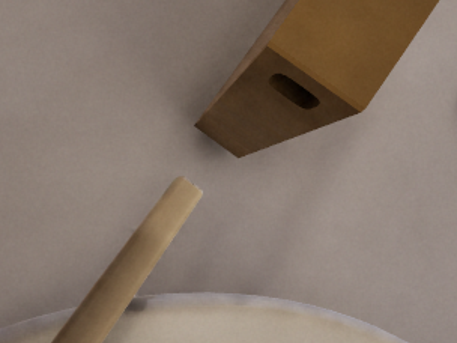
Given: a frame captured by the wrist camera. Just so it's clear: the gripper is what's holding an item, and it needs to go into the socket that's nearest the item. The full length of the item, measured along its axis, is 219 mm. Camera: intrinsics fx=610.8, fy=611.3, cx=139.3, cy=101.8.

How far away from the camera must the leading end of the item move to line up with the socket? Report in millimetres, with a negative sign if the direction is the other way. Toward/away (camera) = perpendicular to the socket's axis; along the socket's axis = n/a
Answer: 2

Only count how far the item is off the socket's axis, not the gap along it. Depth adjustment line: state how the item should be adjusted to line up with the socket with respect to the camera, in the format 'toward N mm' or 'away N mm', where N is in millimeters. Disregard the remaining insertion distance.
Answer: away 2 mm

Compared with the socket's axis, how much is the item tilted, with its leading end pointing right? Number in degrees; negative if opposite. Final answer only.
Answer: 0

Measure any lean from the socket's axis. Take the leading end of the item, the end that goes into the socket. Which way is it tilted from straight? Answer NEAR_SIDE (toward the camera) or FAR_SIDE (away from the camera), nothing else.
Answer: FAR_SIDE

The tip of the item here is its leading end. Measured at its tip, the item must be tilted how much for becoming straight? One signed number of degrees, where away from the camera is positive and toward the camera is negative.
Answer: -8°
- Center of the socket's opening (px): (292, 91)
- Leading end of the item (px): (189, 185)
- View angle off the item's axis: 77 degrees
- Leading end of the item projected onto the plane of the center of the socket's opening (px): (272, 70)
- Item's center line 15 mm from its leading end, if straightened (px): (111, 294)
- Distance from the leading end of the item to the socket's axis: 4 mm
